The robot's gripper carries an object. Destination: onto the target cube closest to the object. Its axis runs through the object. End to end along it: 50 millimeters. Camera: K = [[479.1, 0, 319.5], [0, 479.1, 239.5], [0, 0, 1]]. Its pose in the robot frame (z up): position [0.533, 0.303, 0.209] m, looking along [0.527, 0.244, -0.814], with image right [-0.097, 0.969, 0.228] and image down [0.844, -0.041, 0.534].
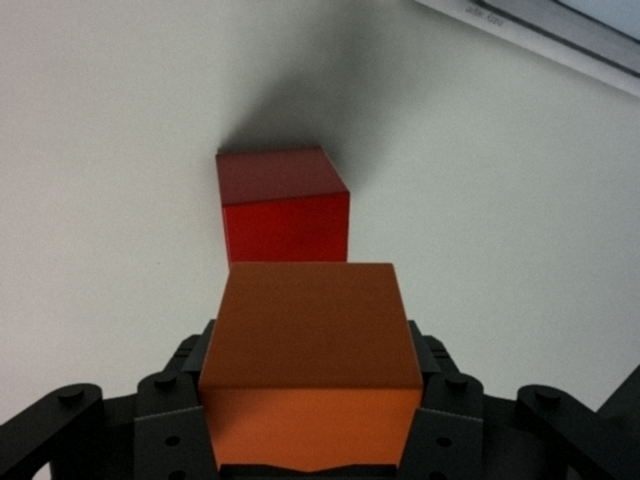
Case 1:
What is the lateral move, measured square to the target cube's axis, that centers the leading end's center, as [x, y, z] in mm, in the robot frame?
[0.3, -0.2, 0.0]

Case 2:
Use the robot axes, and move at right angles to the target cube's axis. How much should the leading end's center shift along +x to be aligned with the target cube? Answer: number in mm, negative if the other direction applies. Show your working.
Move right ≈ -0.2 mm, along [-0.31, 0.95, 0.00]
Move farther from the camera ≈ 0.2 mm, along [0.95, 0.31, 0.00]
x: -0.2 × -0.31 + 0.2 × 0.95 = 0.3 mm
Answer: 0.3

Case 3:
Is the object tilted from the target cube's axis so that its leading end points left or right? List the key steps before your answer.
Leading end at (312, 322)
50 mm back along its center line: (311, 457)
If it were straight, that would be at (355, 458)
The difference has a component of 42.1 px left
At about 4.07 px/mm, that's 42.1 / 4.07 = 10.3 mm
Its rear end leans asin(10.3 / 50) = 12° that way, so its leading end points right
Answer: right

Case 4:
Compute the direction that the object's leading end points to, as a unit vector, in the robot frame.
[0.02, 0.22, -0.97]

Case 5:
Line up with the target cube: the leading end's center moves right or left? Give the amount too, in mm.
0.2 mm left

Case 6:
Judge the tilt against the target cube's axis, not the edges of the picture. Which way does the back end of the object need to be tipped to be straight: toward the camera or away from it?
The back end needs to be tipped away from the camera.

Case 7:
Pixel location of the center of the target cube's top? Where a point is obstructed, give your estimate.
(289, 252)

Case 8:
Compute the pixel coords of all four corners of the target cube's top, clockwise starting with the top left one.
(220, 205), (351, 192), (346, 291), (233, 308)

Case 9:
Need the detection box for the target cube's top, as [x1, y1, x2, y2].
[220, 192, 351, 308]

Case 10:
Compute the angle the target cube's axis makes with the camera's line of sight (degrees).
36

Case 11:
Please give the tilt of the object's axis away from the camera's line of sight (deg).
41

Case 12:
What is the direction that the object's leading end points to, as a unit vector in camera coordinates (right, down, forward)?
[-0.01, -0.51, 0.86]

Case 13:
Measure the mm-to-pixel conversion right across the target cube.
2.5

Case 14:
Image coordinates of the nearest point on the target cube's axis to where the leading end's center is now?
(312, 323)

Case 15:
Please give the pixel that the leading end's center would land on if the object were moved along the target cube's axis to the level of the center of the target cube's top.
(290, 252)
